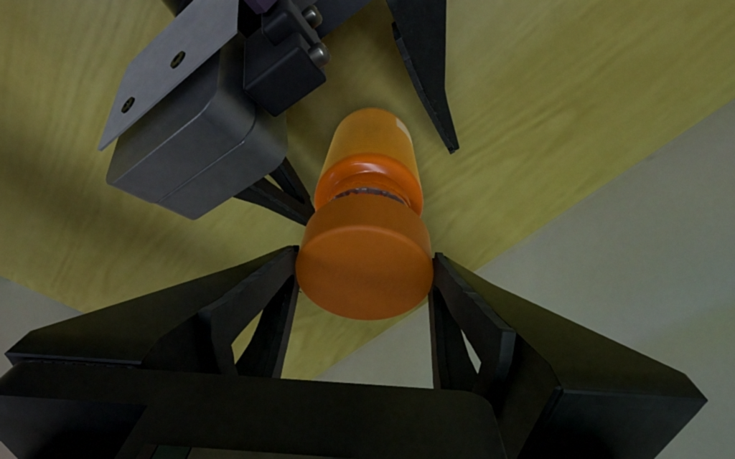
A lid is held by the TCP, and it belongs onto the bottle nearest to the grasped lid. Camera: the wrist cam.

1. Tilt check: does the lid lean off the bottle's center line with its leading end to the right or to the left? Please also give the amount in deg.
1° right
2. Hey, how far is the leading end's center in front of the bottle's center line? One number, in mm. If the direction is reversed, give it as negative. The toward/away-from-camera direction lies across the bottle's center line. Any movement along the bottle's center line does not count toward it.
0
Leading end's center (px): (366, 245)
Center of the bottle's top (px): (366, 230)
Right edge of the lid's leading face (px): (429, 250)
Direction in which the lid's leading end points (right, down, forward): [0.06, -0.64, 0.77]
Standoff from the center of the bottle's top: 10 mm
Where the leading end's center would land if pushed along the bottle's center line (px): (367, 230)
